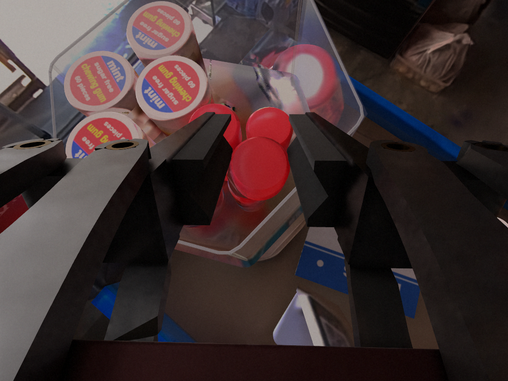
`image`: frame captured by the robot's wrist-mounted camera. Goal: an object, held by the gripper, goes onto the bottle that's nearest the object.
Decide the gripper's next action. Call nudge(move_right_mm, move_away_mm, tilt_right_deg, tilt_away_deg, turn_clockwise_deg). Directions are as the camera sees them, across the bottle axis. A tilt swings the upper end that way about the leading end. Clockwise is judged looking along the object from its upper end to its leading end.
nudge(-6.7, 5.0, 0, 0, 0)
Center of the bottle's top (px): (247, 170)
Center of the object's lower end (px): (259, 174)
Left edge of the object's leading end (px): (232, 176)
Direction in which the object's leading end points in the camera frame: [0.02, 0.20, 0.98]
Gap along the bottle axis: 8.6 mm
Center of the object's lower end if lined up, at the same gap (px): (246, 166)
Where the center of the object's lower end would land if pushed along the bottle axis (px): (259, 178)
